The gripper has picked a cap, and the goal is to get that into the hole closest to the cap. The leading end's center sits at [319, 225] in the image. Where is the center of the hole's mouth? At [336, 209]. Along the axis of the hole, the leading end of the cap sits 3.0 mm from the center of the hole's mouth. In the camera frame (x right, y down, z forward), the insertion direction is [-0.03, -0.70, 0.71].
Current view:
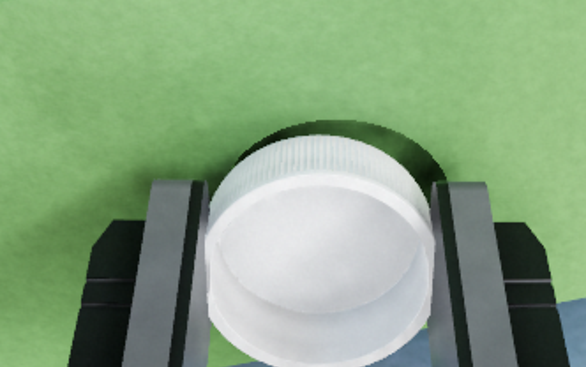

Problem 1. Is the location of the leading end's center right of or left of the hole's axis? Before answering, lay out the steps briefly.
Leading end at [319, 225], hole at [336, 209]
Gap along the axis ≈ 3.0 mm
Pushed straight in, it lands at [319, 211]
Its miss has a component of 16.7 px left
Scale that way ≈ 6.98 px/mm
Offset = 16.7 / 6.98 = 2.4 mm
Answer: Left
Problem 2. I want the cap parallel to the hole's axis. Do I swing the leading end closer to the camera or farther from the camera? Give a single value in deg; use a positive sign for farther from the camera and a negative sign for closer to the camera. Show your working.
Leading end at [319, 225]
10 mm back along its center line: [319, 266]
If it were straight, that would be at [319, 277]
The difference has a component of 9.9 px closer to the camera
At about 5.11 px/mm, that's 9.9 / 5.11 = 1.9 mm
Its back end leans asin(1.9 / 10) = 11° that way, so its leading end points farther from the camera
Answer: -11
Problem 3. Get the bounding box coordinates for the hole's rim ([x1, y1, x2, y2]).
[219, 119, 451, 288]
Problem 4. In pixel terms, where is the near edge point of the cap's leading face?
[318, 130]
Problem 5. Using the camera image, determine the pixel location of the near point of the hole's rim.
[335, 119]
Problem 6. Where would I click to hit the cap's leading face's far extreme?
[320, 312]
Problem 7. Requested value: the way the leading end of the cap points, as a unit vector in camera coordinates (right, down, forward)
[-0.04, -0.55, 0.83]
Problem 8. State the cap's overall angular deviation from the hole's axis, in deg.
11 degrees
